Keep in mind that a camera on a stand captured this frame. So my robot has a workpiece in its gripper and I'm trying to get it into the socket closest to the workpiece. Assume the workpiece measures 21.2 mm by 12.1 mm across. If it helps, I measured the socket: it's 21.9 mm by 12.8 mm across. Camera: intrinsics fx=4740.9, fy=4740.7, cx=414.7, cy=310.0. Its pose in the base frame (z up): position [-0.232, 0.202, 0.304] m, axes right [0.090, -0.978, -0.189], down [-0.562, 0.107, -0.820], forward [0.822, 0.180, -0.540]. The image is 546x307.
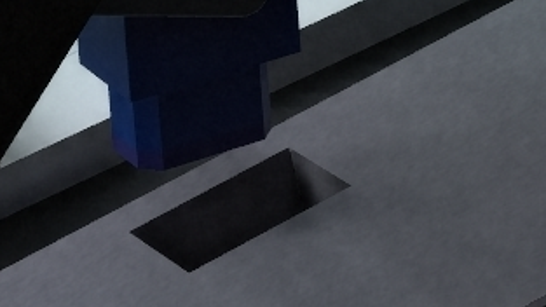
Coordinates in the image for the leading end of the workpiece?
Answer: [197, 142]
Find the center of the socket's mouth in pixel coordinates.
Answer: [239, 209]
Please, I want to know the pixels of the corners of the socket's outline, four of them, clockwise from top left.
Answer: [128, 232], [288, 147], [351, 185], [189, 273]
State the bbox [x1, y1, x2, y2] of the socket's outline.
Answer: [128, 147, 351, 273]
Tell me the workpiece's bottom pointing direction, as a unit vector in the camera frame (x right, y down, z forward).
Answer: [0.05, 0.88, 0.47]
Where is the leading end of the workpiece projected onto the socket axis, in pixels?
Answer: [223, 145]
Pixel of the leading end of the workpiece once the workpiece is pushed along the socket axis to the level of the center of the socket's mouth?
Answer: [213, 205]
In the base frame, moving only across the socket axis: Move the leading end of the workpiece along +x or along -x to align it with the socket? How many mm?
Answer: -x, 1 mm
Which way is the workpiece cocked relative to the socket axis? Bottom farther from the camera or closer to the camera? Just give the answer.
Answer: Closer
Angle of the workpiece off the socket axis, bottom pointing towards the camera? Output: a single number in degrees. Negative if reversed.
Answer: +4
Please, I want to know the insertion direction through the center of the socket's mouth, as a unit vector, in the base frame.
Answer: [0.00, 0.00, -1.00]
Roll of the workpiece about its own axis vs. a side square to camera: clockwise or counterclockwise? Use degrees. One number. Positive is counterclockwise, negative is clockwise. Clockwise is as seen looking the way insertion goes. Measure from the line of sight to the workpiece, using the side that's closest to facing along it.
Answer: +27
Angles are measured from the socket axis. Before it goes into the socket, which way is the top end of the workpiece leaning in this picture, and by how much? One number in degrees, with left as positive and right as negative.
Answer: -9°
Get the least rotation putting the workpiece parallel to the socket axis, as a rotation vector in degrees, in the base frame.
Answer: [-8, -6, 0]
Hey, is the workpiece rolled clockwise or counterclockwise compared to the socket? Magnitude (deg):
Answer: Clockwise, 3°
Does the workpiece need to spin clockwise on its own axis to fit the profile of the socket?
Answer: No
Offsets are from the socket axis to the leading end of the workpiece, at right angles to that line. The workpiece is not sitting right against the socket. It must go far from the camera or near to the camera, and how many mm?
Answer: Near to the camera, by 2 mm.
